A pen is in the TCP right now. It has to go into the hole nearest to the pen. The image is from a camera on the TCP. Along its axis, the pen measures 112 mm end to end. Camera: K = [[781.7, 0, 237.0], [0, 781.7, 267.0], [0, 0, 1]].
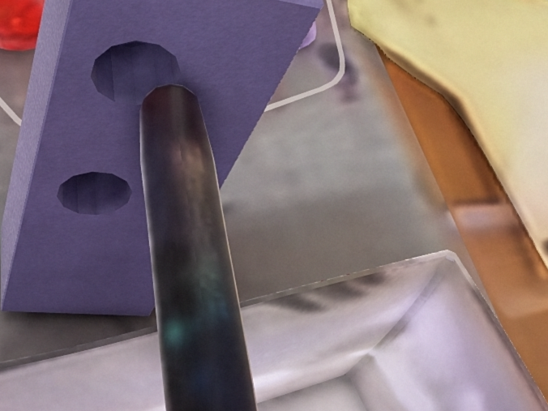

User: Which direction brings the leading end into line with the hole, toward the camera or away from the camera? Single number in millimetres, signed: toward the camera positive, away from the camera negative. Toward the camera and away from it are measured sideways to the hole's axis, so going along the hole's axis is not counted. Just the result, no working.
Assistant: +4.5

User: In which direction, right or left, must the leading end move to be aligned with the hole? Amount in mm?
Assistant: Left, 4.7 mm

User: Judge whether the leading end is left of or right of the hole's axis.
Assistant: Right

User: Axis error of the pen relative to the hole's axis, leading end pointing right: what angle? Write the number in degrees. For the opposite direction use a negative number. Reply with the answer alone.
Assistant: 0
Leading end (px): [168, 96]
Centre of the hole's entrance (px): [136, 74]
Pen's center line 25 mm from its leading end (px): [186, 224]
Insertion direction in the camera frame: [-0.14, -0.86, 0.49]
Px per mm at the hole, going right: 6.4
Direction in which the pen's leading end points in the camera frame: [-0.15, -0.86, 0.49]
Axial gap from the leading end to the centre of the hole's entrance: 1.2 mm
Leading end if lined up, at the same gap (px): [136, 80]
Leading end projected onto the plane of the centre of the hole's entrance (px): [167, 91]
